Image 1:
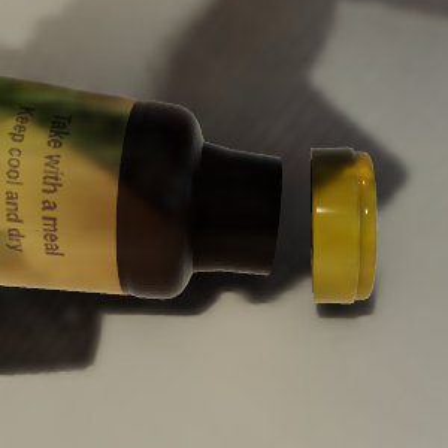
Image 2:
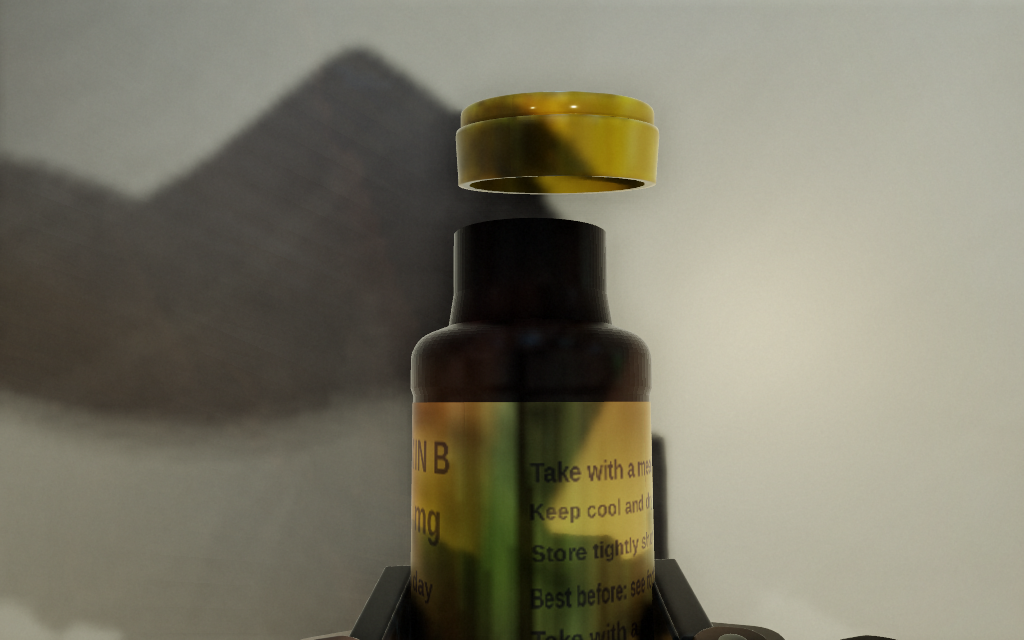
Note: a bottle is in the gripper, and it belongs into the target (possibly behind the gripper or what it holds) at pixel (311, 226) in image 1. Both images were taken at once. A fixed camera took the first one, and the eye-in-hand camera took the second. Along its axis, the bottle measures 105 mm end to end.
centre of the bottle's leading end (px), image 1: [273, 216]
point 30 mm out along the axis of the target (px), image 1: [195, 226]
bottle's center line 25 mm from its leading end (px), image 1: [176, 204]
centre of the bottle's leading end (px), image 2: [530, 236]
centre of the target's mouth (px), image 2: [556, 185]
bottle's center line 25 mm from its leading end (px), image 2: [530, 354]
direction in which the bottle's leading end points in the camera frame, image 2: [0.00, -0.99, 0.11]
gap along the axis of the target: 10 mm
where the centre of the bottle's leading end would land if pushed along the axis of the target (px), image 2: [529, 187]
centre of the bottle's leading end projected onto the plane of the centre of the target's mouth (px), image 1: [311, 217]

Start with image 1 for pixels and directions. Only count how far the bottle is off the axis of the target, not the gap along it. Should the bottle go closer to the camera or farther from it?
Closer

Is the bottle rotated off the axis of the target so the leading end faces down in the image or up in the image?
down

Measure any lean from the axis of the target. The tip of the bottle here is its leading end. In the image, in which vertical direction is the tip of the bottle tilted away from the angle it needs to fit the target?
Down

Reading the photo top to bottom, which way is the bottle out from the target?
Toward the top

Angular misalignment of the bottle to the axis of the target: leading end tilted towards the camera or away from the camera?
away

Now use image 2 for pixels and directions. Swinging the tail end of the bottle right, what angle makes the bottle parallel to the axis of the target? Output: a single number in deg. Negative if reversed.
-1

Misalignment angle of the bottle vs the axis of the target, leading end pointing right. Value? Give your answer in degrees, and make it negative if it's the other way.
-1

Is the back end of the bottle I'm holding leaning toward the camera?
Yes.

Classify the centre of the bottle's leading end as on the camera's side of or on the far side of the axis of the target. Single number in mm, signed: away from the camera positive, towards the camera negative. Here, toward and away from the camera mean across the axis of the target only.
+2

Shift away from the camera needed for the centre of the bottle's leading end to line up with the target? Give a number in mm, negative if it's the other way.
-2
